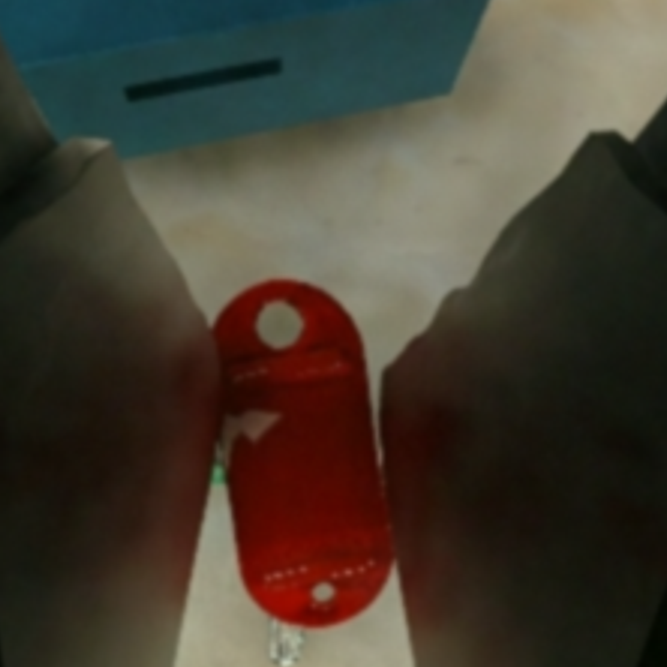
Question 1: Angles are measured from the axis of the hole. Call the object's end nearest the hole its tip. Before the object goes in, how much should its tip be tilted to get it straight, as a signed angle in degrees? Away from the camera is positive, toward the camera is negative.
+11°
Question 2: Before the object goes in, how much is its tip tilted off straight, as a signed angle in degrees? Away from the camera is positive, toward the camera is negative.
-11°
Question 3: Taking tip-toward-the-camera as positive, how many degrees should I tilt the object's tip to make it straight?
-11 degrees
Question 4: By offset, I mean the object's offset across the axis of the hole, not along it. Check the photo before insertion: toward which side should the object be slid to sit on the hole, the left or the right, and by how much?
The left, 2.4 mm
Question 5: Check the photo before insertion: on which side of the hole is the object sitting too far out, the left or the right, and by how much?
The right, 2.4 mm
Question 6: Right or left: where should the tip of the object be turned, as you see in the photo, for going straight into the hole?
left
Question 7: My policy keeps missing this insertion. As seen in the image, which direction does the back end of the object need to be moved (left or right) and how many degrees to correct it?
Right, 5 degrees
